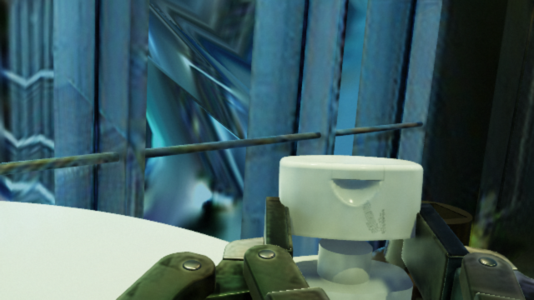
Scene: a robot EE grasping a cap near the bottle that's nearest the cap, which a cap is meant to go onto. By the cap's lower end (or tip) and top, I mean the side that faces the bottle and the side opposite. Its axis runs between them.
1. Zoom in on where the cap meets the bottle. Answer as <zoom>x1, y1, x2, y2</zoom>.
<zoom>190, 70, 420, 300</zoom>
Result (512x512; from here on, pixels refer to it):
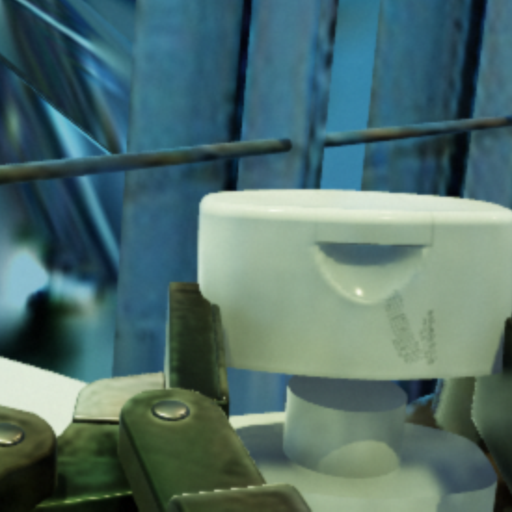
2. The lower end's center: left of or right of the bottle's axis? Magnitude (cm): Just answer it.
0.0 cm
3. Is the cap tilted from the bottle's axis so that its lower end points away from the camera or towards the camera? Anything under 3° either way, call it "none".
Towards
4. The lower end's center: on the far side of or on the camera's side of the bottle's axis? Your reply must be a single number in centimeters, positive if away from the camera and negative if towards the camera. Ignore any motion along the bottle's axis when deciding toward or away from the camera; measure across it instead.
0.0
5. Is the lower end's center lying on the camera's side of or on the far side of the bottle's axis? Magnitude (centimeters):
0.0 cm
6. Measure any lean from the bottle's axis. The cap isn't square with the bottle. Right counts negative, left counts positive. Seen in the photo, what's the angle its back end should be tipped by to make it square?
-2°
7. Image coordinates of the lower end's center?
(349, 353)
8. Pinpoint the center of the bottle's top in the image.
(347, 387)
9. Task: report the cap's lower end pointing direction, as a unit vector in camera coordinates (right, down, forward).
[-0.03, 1.00, 0.09]
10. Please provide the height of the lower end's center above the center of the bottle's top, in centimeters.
0.6 cm
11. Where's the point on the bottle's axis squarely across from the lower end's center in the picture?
(350, 352)
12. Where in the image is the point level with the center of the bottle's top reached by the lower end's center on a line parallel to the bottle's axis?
(346, 388)
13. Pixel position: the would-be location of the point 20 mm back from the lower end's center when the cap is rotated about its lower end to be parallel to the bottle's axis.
(360, 224)
